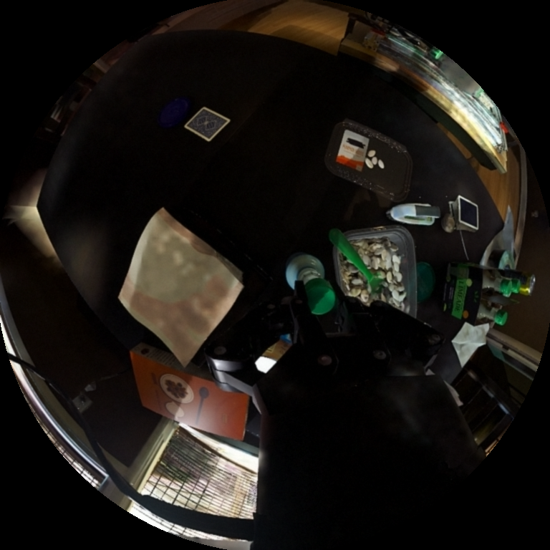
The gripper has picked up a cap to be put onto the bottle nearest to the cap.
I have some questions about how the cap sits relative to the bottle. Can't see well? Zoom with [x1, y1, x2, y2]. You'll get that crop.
[280, 250, 380, 350]
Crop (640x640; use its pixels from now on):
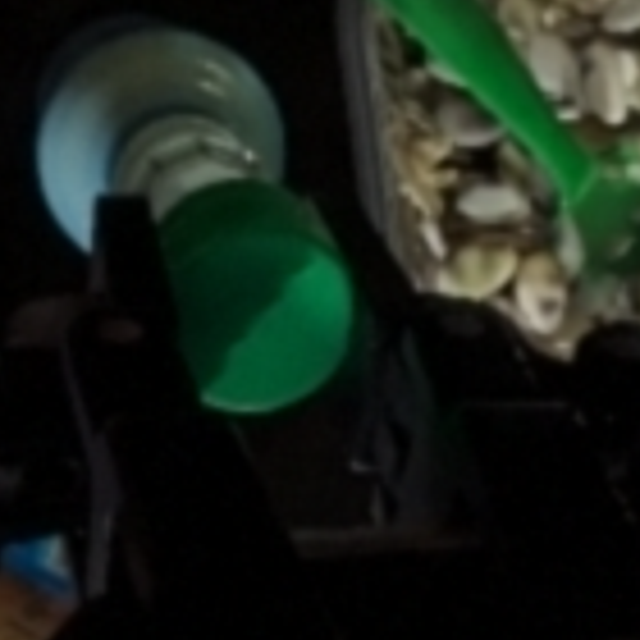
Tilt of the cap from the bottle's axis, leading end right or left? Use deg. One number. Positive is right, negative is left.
-1
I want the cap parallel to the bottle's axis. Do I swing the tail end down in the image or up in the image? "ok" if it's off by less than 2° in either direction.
Up
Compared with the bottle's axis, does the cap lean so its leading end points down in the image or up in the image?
Up
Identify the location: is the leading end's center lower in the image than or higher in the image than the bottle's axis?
Lower
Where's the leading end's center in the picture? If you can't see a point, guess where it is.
(235, 266)
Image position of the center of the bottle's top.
(210, 225)
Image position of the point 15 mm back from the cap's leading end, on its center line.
(255, 312)
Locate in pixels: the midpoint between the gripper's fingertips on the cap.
(220, 258)
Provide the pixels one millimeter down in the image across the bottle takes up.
7.1
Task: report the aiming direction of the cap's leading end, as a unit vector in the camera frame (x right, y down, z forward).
[0.03, -0.30, 0.95]
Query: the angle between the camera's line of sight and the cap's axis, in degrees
24°
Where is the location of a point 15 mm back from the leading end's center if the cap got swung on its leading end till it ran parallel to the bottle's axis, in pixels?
(254, 295)
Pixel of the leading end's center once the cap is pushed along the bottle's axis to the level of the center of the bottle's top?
(227, 254)
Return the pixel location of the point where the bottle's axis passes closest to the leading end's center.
(217, 236)
